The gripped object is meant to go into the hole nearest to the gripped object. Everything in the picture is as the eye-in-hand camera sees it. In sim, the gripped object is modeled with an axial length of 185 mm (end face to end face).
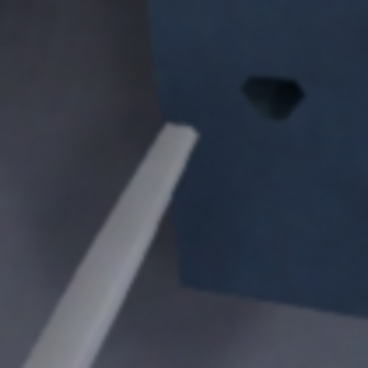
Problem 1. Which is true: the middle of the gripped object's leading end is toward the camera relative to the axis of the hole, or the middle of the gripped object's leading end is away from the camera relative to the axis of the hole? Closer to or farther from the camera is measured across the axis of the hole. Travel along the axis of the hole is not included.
away
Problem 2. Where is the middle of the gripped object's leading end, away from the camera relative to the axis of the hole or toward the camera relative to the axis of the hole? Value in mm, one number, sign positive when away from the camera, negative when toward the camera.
3.1
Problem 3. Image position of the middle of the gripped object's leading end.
[178, 134]
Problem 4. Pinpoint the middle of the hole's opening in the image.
[273, 98]
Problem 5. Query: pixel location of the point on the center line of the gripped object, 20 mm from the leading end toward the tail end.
[92, 298]
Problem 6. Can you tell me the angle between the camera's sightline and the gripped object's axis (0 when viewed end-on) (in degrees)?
49 degrees
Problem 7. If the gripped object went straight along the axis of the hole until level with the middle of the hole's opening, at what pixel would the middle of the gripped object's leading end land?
[198, 96]
